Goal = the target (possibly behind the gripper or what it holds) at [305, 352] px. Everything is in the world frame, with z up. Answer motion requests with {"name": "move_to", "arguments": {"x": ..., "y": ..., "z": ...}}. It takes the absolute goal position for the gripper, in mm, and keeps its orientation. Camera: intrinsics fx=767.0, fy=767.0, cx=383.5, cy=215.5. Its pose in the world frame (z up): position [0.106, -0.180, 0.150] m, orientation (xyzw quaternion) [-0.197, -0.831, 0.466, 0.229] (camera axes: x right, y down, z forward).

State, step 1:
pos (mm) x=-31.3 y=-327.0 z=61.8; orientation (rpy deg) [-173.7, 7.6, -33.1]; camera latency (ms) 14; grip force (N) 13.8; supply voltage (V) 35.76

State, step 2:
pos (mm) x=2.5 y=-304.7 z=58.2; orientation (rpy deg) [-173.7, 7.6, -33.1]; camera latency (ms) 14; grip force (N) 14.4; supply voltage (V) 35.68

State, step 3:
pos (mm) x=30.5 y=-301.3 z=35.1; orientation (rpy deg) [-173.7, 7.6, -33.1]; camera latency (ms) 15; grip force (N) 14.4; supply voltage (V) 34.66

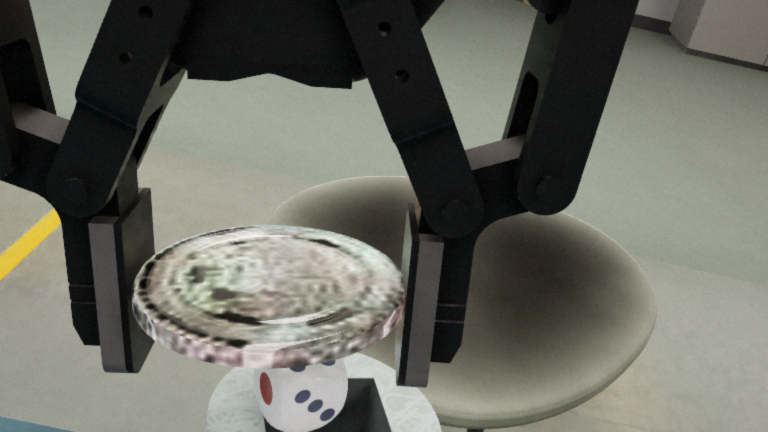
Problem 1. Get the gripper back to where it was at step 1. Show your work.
Now at x=30.5 y=-301.3 z=35.1
Move by x=-61.8 y=-25.7 z=26.7
x: 30.5 - 61.8 = -31.3
y: -301.3 - 25.7 = -327.0
z: 35.1 + 26.7 = 61.8
Answer: {"name": "move_to", "arguments": {"x": -31.3, "y": -327.0, "z": 61.8}}
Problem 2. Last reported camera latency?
15 ms
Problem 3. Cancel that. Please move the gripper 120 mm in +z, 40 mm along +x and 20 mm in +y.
{"name": "move_to", "arguments": {"x": 70.5, "y": -281.3, "z": 155.1}}
